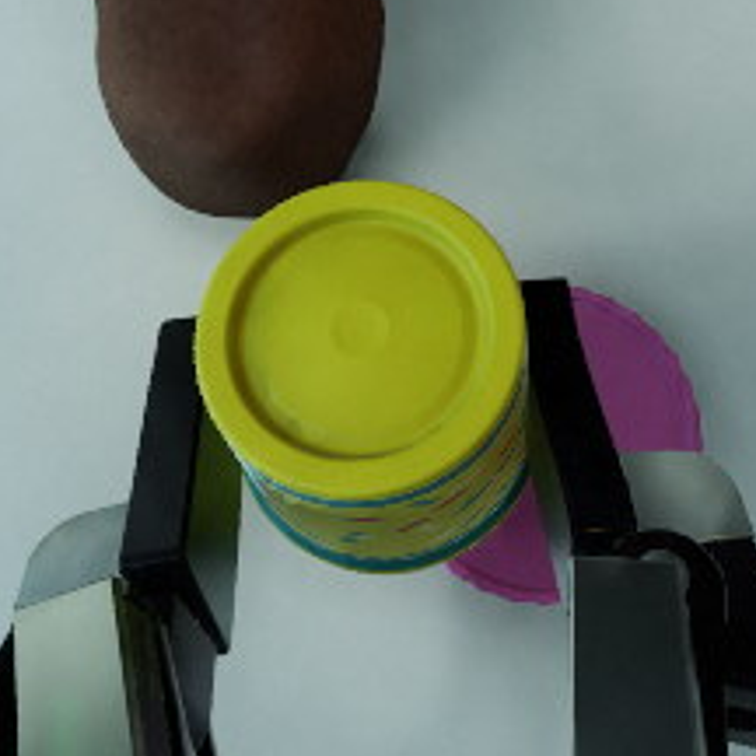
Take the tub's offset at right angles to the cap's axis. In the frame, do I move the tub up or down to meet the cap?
down
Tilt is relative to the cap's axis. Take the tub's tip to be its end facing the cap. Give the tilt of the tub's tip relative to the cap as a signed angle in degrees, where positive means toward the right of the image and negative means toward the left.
+6.8°
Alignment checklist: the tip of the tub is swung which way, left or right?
right
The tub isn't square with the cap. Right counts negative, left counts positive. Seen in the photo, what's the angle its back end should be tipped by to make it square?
-6.8°
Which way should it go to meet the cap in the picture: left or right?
Right
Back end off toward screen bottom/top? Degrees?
Toward screen top, 13.8°
